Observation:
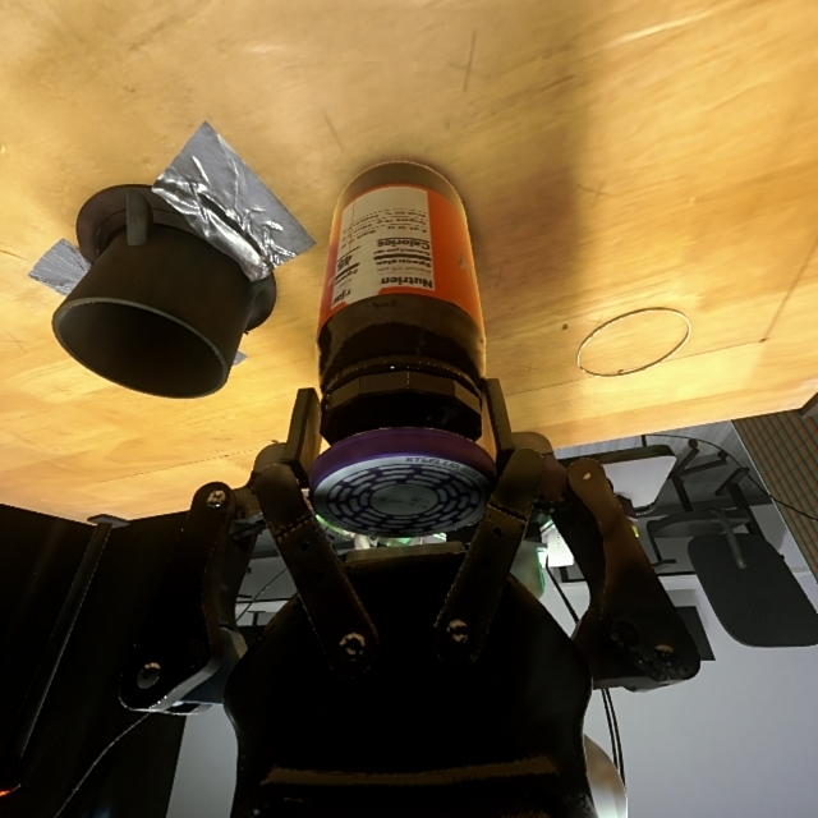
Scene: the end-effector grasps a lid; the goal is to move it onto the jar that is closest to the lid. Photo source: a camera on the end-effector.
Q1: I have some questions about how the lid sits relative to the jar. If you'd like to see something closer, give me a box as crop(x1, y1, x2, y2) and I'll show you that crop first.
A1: crop(220, 280, 560, 620)
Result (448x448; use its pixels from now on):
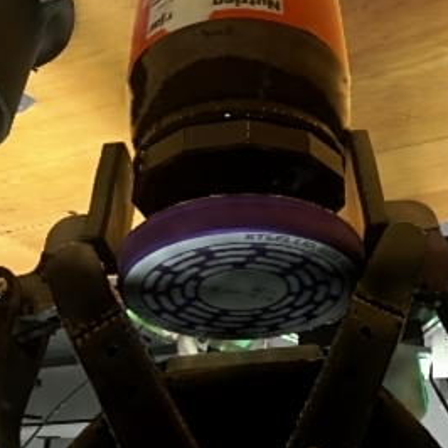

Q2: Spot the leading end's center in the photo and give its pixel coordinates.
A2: (241, 265)

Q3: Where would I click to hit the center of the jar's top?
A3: (239, 204)

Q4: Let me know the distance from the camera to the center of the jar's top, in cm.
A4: 14.2 cm

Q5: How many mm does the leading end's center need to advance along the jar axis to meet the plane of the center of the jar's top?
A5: 16.0 mm

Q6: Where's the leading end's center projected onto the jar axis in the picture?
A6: (240, 257)

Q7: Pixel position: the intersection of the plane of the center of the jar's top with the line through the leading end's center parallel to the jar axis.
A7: (241, 213)

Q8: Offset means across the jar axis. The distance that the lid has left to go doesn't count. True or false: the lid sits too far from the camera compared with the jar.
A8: True

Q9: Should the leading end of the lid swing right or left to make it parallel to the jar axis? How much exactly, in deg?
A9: 0.8 deg right

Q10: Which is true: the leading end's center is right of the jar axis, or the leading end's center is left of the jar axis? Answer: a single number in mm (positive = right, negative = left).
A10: 0.3

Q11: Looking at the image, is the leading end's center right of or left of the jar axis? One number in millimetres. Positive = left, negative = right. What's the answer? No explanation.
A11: -0.3

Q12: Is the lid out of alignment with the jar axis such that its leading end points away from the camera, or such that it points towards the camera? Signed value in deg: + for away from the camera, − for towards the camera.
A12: 7.9

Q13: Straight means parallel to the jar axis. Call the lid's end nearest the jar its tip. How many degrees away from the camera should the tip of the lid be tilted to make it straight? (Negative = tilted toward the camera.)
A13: -7.9°
